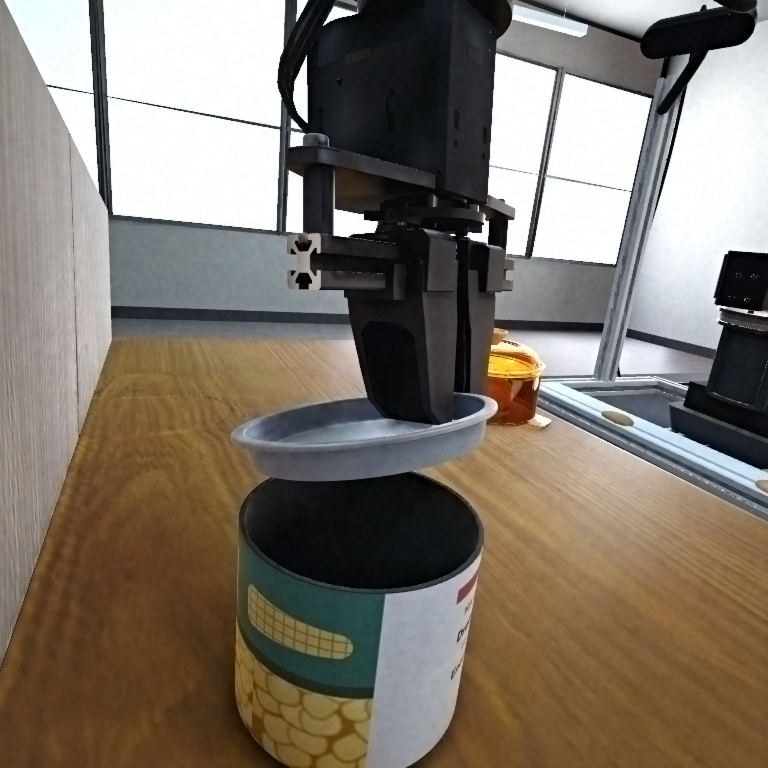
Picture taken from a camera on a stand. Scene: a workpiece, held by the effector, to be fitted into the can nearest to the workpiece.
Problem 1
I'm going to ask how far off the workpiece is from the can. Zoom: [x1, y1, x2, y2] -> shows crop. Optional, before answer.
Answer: [160, 290, 570, 700]
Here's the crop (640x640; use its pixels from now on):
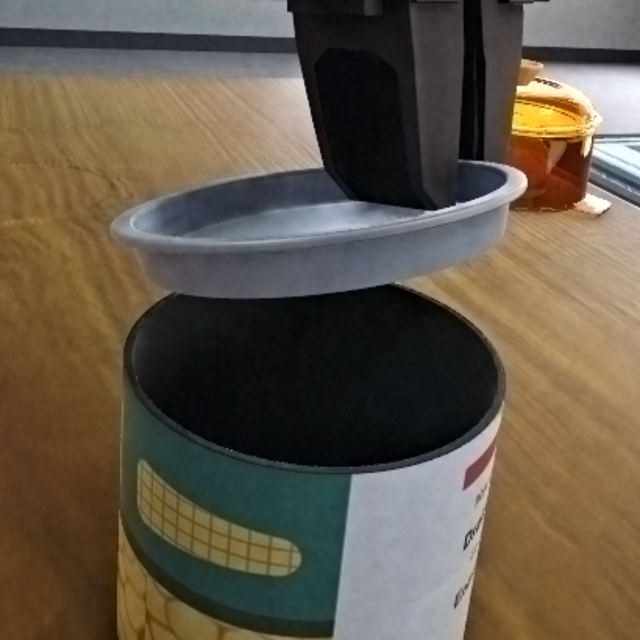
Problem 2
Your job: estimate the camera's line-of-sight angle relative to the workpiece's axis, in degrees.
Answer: 77
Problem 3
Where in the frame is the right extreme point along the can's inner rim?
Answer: (496, 364)
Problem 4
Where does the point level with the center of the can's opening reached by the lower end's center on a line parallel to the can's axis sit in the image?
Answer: (315, 347)
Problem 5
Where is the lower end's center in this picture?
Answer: (325, 243)
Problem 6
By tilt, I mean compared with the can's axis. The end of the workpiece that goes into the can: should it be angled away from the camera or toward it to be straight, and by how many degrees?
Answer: Away from the camera, 10°
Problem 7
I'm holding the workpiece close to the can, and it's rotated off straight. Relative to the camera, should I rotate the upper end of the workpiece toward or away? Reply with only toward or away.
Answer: toward
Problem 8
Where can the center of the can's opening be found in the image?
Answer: (317, 347)
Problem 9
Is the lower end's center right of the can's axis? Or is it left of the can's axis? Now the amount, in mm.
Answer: 0.4 mm left
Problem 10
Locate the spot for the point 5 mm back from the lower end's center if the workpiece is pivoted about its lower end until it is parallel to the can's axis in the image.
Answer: (328, 214)
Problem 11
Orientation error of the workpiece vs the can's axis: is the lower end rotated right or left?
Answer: Right
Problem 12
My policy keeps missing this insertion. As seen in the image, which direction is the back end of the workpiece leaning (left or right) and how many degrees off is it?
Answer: Left, 12 degrees
